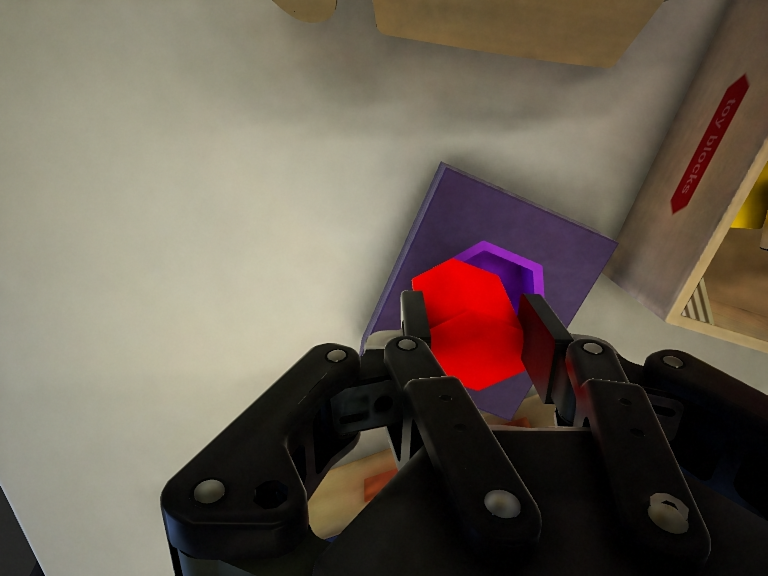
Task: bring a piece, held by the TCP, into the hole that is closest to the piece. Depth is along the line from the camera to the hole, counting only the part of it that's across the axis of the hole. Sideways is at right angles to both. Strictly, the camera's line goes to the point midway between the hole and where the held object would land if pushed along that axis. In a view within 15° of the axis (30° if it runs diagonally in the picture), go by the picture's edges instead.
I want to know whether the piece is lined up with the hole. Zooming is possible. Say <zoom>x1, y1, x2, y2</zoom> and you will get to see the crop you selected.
<zoom>310, 130, 620, 440</zoom>
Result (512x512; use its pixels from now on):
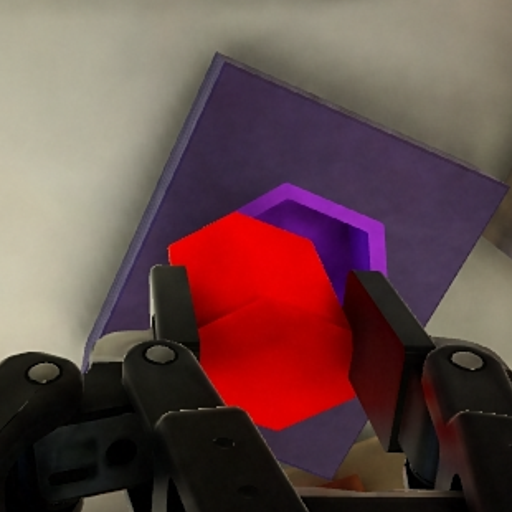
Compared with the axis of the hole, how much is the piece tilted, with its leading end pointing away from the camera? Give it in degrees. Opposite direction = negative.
-10
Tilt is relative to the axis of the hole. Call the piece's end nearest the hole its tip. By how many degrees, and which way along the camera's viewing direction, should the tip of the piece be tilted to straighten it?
10° away from the camera
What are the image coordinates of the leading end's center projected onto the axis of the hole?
[305, 292]
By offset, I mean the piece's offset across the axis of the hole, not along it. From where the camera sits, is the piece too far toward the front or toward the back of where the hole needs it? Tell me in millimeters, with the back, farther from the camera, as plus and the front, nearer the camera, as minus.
-11.3 mm
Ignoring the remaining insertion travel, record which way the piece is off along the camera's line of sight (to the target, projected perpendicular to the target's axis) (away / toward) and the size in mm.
Toward, 11.3 mm
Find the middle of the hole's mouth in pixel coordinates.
[295, 271]
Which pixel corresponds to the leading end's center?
[243, 272]
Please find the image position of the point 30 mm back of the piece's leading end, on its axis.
[262, 341]
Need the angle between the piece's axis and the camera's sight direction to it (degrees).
32°
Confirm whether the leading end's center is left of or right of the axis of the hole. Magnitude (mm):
Left, 12.5 mm
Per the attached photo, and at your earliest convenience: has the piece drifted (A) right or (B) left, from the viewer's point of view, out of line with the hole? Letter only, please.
B
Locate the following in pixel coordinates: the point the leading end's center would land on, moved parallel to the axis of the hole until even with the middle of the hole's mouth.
[237, 252]
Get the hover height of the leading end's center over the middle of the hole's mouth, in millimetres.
15.1 mm
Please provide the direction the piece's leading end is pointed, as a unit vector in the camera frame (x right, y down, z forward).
[-0.01, -0.50, 0.87]
